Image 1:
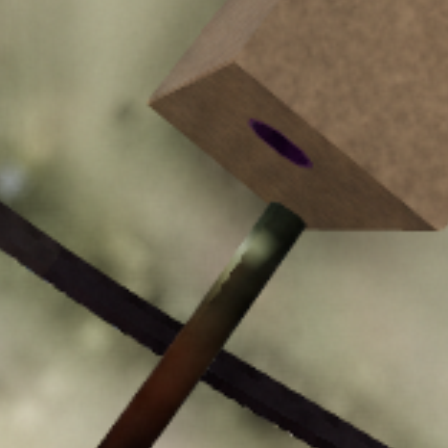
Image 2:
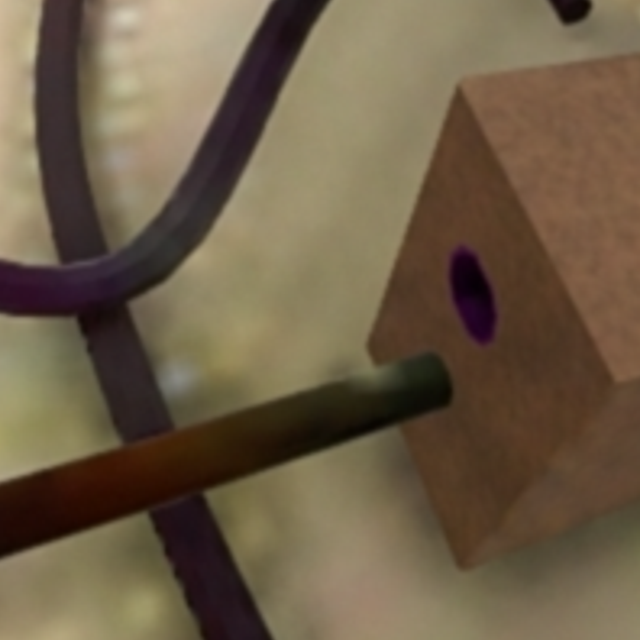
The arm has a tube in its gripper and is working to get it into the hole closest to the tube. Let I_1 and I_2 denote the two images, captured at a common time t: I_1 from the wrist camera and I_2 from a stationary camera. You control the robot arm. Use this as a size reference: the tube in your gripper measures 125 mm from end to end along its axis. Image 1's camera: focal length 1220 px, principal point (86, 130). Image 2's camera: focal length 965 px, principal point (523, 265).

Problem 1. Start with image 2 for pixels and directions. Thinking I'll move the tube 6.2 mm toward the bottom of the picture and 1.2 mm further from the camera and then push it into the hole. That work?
No. That move goes the wrong way. Move the tube 6.2 mm toward the top of the picture and 1.2 mm further from the camera. Then guide it straight in.
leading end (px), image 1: (289, 213)
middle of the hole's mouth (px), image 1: (280, 143)
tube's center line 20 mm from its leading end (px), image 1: (187, 349)
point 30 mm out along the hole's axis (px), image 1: (124, 349)
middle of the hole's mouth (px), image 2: (471, 295)
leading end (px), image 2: (440, 378)
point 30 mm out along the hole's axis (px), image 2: (114, 387)
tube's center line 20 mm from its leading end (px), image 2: (201, 448)
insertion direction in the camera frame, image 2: [0.86, -0.21, 0.46]
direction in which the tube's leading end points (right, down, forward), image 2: [0.86, -0.21, 0.47]
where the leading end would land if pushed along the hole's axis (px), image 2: (496, 362)
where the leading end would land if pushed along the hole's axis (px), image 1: (316, 177)
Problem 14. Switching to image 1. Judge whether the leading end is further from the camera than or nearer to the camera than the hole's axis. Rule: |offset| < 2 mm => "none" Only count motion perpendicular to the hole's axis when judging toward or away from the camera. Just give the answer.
further
